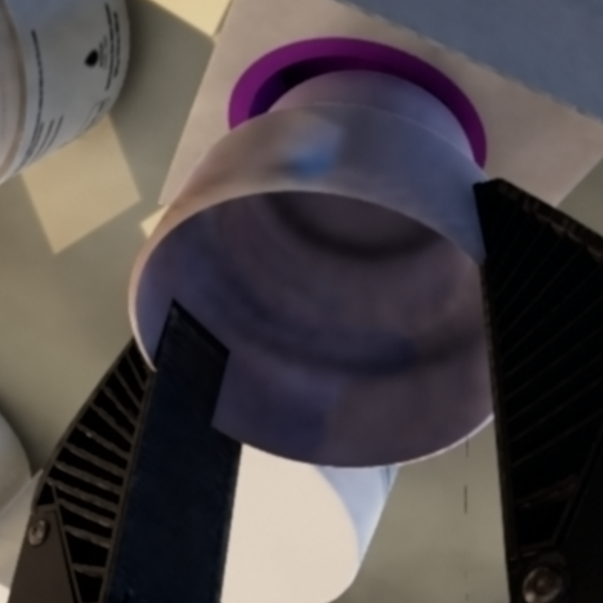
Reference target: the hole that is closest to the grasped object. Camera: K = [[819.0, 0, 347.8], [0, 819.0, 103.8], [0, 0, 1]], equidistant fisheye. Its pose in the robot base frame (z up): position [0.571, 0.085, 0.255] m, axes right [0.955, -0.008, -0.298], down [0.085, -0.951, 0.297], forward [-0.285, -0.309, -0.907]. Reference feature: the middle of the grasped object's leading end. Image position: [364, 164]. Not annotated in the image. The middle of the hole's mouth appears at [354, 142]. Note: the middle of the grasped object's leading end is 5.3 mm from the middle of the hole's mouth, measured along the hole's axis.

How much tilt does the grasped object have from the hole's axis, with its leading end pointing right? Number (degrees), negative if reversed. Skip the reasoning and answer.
0.0
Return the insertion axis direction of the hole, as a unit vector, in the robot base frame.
[-0.08, 0.41, -0.91]
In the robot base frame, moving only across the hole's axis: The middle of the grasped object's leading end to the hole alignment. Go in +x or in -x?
-x
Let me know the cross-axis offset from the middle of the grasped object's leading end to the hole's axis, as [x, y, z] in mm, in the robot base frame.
[-2.9, 1.0, 0.7]
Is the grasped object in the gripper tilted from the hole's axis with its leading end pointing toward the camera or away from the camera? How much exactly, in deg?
Away, 15.2°
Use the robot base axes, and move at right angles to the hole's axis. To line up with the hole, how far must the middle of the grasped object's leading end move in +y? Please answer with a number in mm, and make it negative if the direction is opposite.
1.0
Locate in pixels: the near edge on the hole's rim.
[374, 60]
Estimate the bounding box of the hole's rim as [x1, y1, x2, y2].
[248, 56, 464, 213]
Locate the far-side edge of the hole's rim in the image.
[338, 209]
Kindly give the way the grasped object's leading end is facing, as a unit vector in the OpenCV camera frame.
[0.14, -0.46, 0.88]
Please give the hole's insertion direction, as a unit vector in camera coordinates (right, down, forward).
[0.19, -0.67, 0.72]
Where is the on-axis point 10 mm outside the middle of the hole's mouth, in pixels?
[345, 176]
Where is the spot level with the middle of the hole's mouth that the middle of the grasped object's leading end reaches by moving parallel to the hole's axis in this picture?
[368, 146]
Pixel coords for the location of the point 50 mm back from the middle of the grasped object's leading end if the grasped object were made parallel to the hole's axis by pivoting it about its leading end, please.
[313, 370]
